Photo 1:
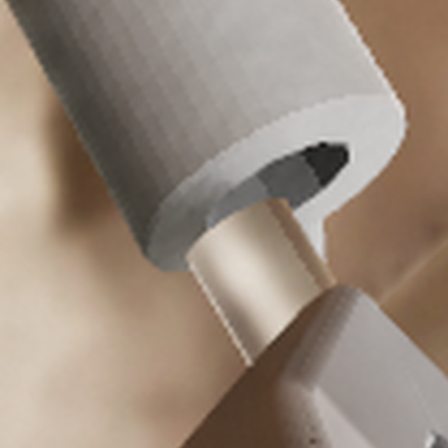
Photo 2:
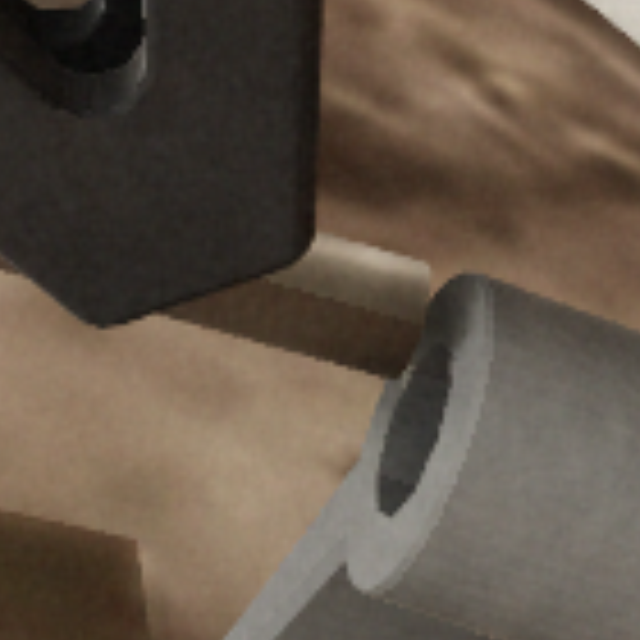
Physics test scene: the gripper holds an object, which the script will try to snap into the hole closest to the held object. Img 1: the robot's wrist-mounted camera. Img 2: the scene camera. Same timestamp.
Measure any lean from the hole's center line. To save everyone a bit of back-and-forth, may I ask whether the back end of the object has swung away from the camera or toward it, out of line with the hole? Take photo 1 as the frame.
Away

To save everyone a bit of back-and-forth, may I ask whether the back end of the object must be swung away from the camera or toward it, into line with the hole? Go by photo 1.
Toward

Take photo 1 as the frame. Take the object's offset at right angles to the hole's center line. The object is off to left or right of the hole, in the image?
Left

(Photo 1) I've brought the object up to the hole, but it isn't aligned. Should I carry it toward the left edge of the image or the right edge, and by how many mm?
The right edge, 3.9 mm

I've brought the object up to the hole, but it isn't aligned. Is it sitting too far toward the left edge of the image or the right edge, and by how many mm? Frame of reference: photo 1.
The left edge, 3.9 mm

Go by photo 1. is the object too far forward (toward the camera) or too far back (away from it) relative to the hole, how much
too far forward, 4.8 mm

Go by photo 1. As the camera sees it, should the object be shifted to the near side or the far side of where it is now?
the far side
